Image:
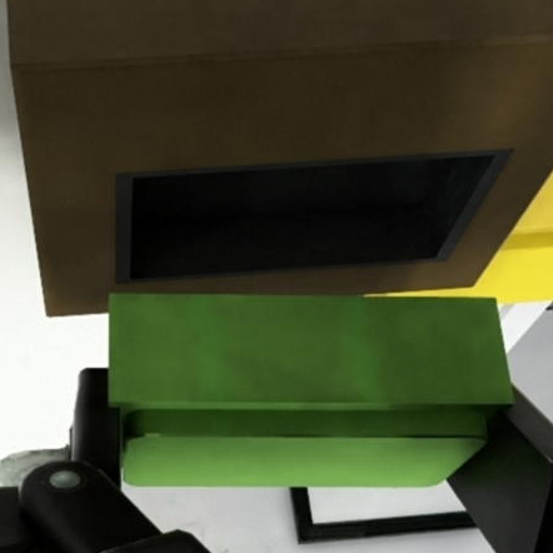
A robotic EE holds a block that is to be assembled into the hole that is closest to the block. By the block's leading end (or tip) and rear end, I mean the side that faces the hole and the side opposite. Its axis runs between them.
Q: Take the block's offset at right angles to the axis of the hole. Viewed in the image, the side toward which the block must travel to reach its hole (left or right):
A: Right
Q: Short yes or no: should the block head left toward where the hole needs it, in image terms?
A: No
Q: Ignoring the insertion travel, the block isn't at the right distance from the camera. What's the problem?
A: It's too close to the camera.
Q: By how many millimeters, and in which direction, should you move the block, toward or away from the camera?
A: 2.1 mm away from the camera
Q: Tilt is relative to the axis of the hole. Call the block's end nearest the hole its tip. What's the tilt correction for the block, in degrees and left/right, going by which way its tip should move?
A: 5° left
